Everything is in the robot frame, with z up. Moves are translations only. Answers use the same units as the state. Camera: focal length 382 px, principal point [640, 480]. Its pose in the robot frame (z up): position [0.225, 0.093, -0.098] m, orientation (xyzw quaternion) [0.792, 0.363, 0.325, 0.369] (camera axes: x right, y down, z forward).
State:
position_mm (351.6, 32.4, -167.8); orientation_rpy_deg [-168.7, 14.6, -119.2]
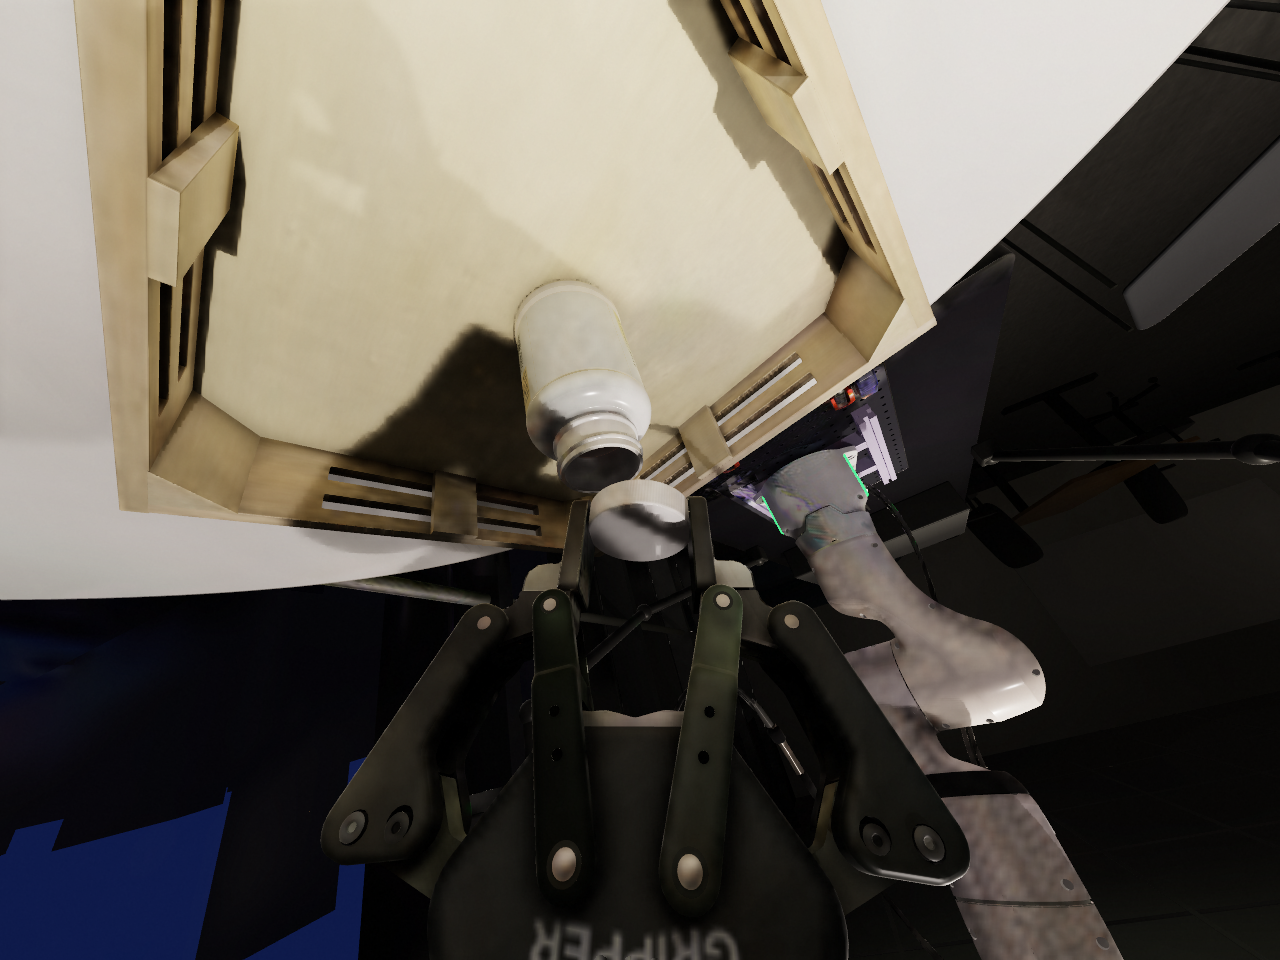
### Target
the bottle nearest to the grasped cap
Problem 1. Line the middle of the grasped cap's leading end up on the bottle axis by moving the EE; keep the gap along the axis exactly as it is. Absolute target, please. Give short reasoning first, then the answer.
Now at (351.6, 32.4, -167.8)
Move by (-9.7, -6.6, 0.0)
x: 351.6 - 9.7 = 341.9
y: 32.4 - 6.6 = 25.8
z: -167.8 + 0.0 = -167.8
Final answer: (341.9, 25.8, -167.8)
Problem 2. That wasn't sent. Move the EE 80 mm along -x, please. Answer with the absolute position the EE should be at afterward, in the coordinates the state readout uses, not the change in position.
(271.6, 32.4, -167.8)
